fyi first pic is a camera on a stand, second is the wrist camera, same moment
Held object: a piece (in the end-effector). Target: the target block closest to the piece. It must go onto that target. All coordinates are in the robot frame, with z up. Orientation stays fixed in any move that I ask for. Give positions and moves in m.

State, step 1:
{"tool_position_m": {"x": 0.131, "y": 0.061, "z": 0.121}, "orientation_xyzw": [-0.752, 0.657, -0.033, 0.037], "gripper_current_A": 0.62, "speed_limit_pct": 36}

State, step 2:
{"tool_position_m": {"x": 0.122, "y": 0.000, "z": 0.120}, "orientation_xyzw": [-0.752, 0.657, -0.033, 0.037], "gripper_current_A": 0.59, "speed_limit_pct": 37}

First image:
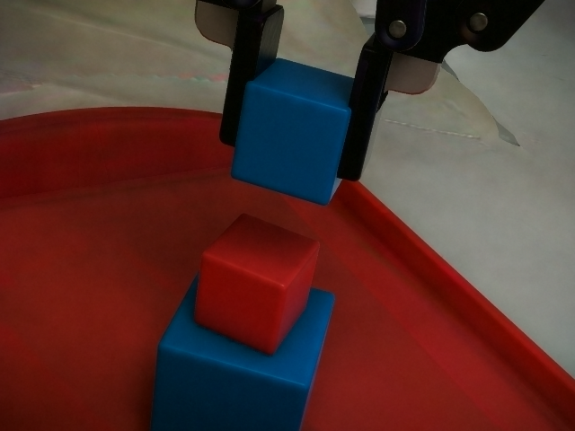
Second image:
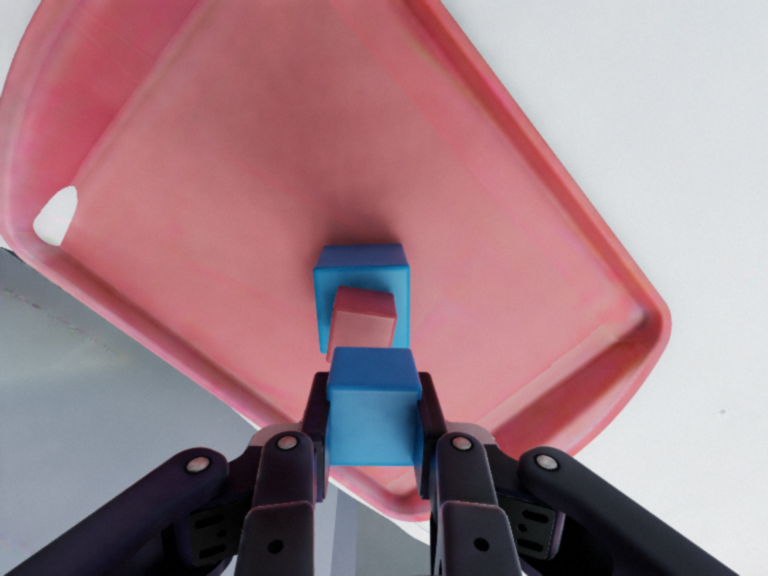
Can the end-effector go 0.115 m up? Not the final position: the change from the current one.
{"x": 0.000, "y": 0.000, "z": 0.115}

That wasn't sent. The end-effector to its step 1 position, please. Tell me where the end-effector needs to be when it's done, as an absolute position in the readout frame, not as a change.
{"x": 0.131, "y": 0.061, "z": 0.121}

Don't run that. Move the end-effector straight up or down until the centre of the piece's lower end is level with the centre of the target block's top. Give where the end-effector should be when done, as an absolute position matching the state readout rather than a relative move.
{"x": 0.122, "y": 0.000, "z": 0.091}
